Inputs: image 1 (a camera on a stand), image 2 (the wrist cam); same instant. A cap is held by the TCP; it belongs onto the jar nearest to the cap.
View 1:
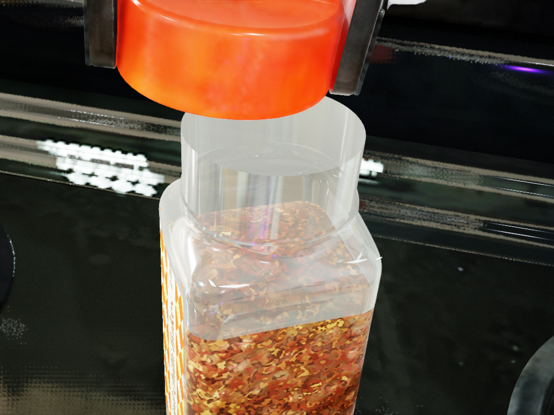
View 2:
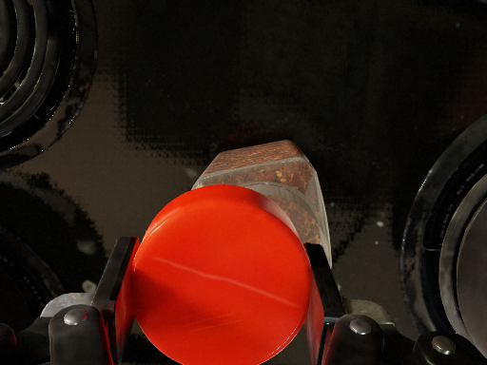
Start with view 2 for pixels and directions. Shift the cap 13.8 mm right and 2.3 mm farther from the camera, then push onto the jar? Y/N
No. Tilt the cap's tail end 5° left, pivoting on its leading end. Then make that move, and guide it straight on.

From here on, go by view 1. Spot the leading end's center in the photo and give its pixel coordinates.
(225, 68)

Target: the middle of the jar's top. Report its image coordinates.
(273, 125)

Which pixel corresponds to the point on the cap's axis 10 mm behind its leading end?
(229, 32)

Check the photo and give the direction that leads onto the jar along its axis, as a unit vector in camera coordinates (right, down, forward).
[-0.07, 0.81, 0.58]

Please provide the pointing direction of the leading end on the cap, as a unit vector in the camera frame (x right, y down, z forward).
[-0.15, 0.80, 0.58]

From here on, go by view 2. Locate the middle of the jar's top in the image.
(261, 259)

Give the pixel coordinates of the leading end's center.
(221, 262)

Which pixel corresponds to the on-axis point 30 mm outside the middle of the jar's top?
(260, 293)

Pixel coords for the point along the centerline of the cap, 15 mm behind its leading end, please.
(221, 280)

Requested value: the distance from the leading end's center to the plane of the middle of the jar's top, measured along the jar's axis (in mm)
14.5

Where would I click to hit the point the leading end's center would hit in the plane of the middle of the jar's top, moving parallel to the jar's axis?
(225, 249)

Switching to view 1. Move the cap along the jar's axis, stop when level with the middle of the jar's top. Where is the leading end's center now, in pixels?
(223, 117)

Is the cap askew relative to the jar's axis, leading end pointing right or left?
left
